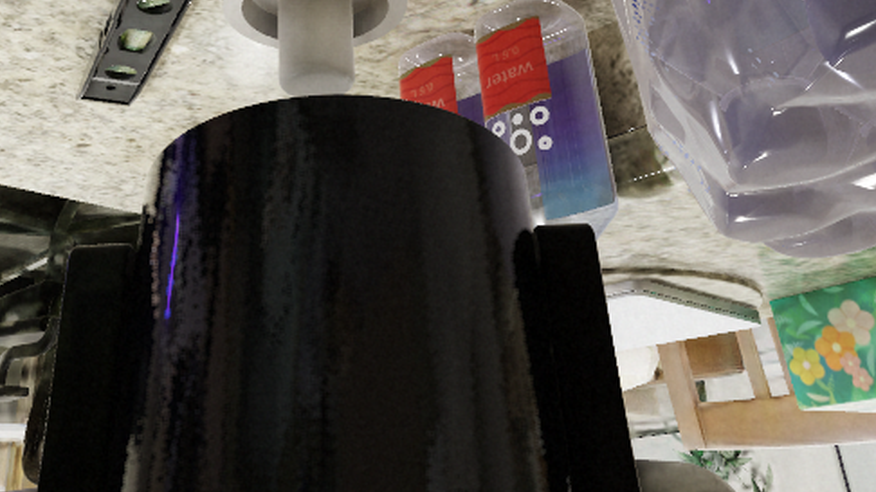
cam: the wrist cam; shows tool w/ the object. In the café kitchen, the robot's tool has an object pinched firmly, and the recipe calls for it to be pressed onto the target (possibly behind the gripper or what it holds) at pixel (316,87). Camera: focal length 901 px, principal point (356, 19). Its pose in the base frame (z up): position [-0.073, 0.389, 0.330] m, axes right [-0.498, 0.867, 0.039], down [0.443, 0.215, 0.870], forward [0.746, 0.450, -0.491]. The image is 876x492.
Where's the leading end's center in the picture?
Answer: (337, 199)
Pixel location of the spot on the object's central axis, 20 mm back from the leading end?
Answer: (338, 345)
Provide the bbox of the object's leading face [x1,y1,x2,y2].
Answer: [146, 93, 525, 276]
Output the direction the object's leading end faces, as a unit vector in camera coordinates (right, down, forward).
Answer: [-0.02, -0.78, 0.63]
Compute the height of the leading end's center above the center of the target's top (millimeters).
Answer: 20
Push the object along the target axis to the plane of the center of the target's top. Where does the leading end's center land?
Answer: (333, 68)
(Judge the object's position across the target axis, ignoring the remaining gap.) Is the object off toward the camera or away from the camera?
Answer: toward the camera
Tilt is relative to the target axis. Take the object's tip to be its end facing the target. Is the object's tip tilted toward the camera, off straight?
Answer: No.
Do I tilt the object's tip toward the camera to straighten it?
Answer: Yes.
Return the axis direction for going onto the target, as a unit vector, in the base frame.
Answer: [0.00, 0.00, -1.00]
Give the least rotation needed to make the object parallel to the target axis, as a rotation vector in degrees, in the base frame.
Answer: [-6, 8, 0]
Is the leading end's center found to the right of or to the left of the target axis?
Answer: Right
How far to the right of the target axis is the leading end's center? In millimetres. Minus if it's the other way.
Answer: 3
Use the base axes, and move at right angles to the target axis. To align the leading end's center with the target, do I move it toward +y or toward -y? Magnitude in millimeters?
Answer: 1 mm +y
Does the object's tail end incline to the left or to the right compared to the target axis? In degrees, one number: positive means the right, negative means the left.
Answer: -1
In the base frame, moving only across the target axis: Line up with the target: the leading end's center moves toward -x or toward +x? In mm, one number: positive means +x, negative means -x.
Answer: 7
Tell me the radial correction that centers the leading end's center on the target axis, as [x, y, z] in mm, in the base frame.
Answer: [6.9, 0.9, 0.0]
